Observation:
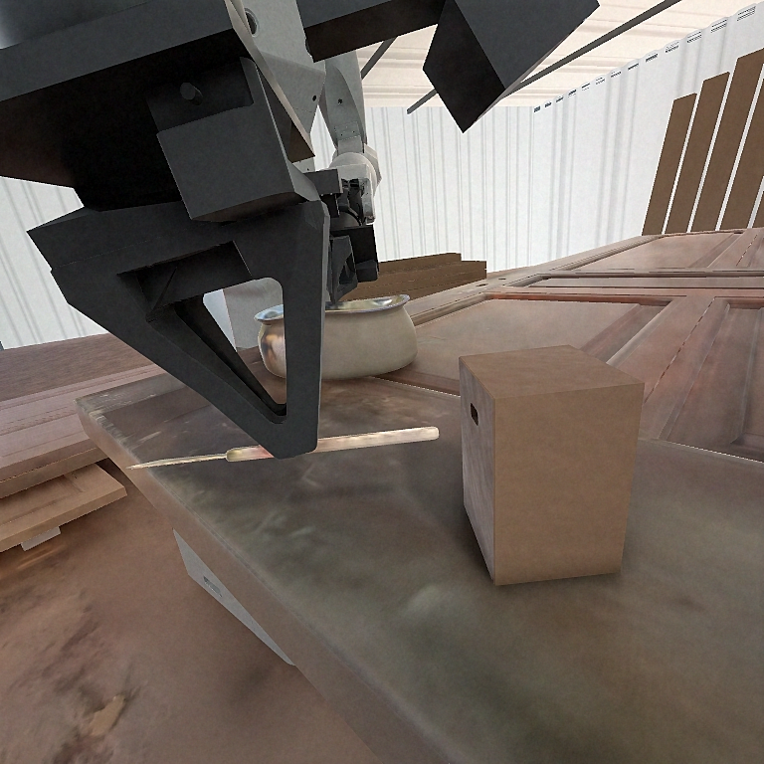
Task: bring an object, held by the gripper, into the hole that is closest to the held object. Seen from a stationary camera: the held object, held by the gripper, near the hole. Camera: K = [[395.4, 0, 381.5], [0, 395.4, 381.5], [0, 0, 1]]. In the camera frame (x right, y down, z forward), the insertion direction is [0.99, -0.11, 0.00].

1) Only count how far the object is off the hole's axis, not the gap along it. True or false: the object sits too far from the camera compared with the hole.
True
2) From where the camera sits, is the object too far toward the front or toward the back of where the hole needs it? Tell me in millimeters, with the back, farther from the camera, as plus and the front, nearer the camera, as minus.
+2 mm
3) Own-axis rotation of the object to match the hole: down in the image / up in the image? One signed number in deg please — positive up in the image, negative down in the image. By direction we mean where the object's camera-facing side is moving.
-21
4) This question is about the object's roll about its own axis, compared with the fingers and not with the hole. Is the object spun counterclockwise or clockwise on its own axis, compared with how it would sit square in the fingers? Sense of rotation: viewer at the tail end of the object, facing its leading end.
Counterclockwise
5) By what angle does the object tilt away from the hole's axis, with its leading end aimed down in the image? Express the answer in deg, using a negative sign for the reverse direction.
0
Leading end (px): (438, 432)
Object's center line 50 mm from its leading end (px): (298, 447)
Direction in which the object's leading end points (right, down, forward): [0.99, -0.11, 0.00]
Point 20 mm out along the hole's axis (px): (417, 420)
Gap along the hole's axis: 13 mm
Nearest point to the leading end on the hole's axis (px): (437, 418)
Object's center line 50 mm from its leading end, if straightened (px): (298, 447)
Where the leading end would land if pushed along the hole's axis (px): (474, 428)
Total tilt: 0 degrees
